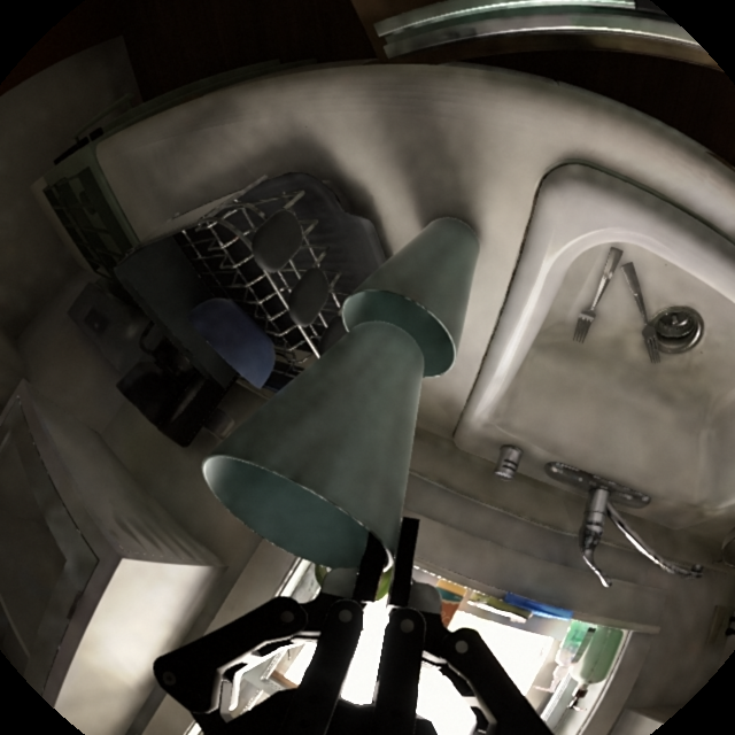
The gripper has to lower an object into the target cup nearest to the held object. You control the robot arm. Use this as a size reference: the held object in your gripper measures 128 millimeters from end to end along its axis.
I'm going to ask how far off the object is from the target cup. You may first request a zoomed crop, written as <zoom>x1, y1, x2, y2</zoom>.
<zoom>170, 240, 550, 620</zoom>
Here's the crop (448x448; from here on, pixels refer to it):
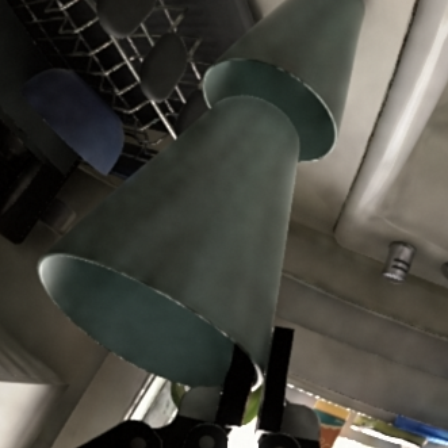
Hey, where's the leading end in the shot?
[250, 138]
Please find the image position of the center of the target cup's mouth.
[266, 115]
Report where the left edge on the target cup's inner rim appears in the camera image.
[205, 79]
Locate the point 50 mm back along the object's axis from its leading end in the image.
[218, 195]
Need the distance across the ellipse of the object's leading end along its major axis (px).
96 px
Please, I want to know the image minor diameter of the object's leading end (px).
76 px
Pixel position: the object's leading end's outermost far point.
[232, 168]
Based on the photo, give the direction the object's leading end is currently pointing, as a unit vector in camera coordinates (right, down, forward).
[0.34, -0.56, 0.75]
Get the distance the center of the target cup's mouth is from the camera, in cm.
22.5 cm
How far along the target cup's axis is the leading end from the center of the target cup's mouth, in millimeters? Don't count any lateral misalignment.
19 mm
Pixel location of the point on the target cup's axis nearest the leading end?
[252, 139]
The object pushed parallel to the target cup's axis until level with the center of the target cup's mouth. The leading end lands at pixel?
[265, 114]
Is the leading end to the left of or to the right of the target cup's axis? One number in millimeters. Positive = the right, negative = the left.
-1
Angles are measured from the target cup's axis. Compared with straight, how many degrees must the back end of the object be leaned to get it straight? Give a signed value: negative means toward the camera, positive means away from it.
+22°
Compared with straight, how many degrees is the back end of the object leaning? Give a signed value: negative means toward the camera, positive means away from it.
-22°
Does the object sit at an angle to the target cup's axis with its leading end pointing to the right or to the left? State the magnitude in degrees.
left, 1°
